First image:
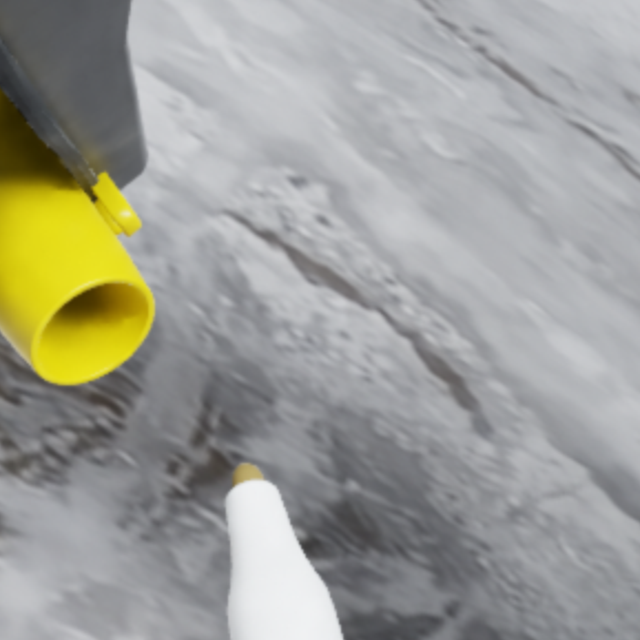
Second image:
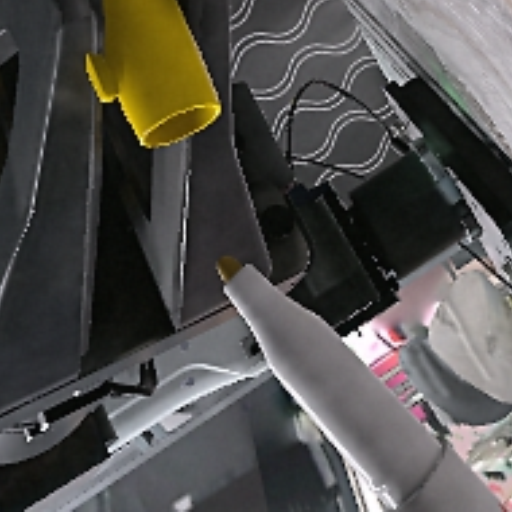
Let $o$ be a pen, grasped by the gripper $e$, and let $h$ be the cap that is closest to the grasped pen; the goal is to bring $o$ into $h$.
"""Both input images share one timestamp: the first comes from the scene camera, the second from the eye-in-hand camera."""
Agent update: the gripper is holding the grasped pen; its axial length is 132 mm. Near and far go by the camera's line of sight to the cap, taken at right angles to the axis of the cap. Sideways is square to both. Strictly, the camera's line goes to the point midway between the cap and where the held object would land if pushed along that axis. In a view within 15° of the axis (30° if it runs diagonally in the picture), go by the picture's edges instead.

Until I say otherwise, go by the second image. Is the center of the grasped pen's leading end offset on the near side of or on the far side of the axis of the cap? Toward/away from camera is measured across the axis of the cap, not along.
Near side

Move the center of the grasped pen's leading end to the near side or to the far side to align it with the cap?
Far side

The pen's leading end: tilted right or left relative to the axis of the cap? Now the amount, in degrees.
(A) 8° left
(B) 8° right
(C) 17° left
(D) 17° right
C

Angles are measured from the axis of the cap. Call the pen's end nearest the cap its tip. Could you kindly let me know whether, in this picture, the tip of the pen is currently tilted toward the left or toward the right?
The tip is tilted toward the left.

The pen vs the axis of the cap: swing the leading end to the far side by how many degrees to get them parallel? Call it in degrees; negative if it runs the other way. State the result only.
7

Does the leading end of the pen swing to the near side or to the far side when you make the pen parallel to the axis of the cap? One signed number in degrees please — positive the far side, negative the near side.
7

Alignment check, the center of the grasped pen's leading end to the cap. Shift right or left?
Right

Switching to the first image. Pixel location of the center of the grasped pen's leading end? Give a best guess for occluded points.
[243, 464]

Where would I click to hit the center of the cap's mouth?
[93, 331]

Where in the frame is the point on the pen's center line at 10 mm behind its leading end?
[270, 573]

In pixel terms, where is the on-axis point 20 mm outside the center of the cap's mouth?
[216, 499]

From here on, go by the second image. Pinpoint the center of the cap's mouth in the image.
[182, 125]

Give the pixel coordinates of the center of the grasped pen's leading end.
[220, 258]

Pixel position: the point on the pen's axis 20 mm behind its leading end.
[338, 390]

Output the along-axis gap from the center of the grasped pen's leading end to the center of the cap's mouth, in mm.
18 mm

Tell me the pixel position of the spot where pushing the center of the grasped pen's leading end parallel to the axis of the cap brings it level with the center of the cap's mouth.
[162, 126]

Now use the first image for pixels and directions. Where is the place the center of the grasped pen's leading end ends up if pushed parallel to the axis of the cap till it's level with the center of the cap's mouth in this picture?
[134, 318]
